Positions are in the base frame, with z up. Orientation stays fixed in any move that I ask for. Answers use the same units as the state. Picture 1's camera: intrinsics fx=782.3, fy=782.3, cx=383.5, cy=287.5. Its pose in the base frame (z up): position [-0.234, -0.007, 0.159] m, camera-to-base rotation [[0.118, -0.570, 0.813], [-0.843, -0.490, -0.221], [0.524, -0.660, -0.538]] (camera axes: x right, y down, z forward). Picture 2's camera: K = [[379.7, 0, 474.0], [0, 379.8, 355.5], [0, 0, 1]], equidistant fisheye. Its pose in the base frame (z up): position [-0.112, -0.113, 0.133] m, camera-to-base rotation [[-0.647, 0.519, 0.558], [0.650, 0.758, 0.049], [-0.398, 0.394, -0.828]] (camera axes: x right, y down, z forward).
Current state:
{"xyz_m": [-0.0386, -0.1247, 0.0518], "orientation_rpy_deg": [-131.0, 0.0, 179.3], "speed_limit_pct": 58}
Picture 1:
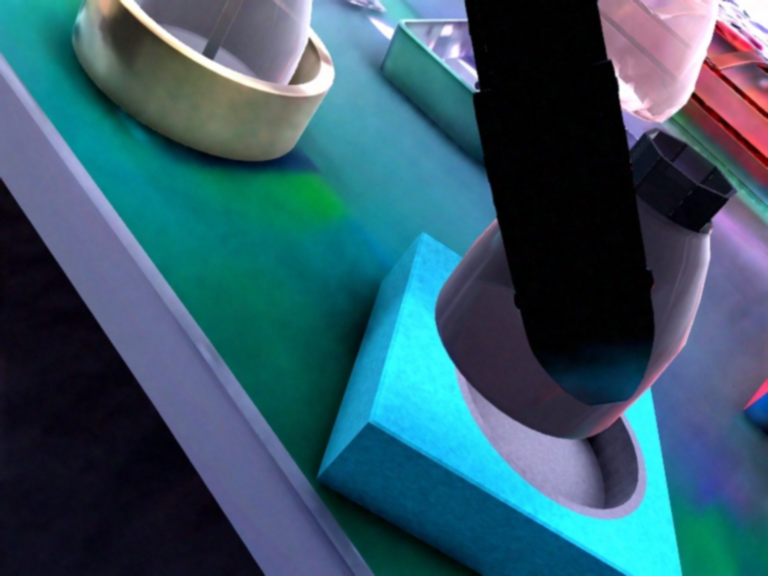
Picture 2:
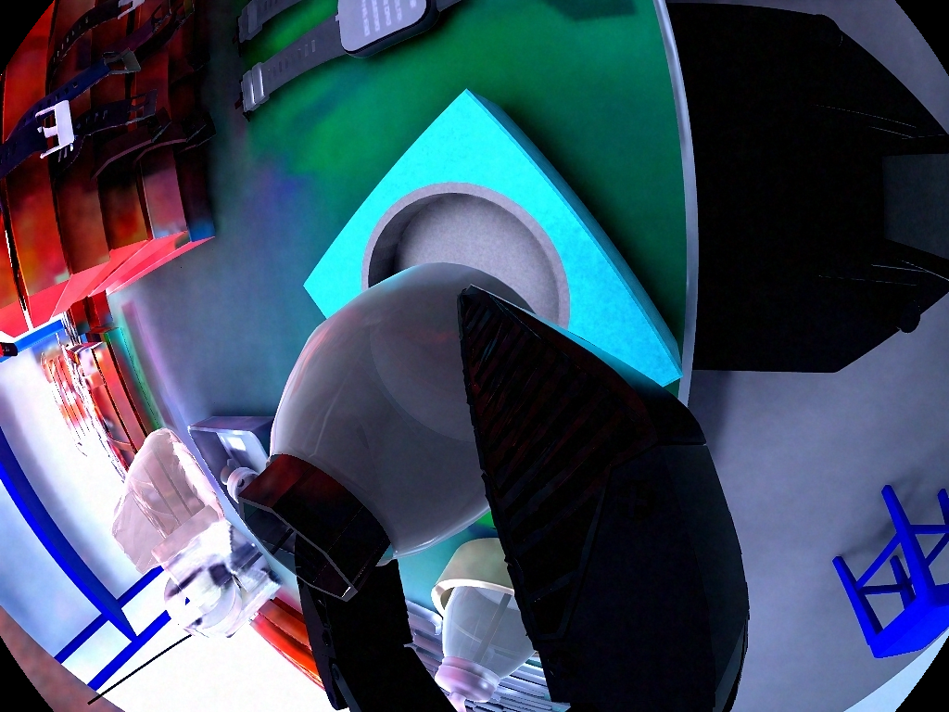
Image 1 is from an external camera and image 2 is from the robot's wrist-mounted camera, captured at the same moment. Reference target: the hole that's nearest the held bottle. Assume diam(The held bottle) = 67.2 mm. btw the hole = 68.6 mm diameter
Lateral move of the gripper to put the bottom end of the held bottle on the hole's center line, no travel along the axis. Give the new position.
[-0.0498, -0.1399, 0.0518]
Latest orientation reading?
[-131.0, 0.0, 179.3]
